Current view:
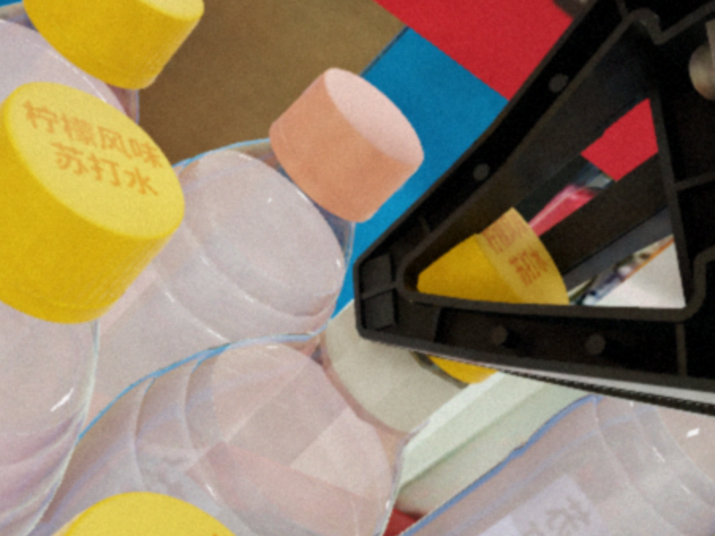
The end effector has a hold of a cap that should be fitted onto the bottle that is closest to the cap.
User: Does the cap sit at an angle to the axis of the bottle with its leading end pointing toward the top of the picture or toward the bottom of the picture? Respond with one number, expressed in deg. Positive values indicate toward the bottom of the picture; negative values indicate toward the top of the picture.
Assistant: -6
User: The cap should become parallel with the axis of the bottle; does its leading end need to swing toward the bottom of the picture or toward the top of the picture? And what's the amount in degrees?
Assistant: Down, 6°
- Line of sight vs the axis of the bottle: 65°
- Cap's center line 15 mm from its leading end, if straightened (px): [494, 255]
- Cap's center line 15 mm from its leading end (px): [500, 261]
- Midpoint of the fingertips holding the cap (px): [423, 308]
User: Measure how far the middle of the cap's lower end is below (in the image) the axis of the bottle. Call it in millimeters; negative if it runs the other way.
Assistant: -2.4
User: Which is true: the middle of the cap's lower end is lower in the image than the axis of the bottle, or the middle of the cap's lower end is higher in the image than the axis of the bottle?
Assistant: Higher
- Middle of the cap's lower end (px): [434, 307]
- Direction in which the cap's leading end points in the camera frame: [-0.70, 0.56, 0.44]
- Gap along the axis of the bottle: 2.3 mm
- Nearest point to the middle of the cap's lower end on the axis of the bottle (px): [438, 321]
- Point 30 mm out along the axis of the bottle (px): [555, 221]
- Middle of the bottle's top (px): [429, 328]
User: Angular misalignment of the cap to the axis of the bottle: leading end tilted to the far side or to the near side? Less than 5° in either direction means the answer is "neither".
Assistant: neither
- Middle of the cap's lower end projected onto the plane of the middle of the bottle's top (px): [425, 314]
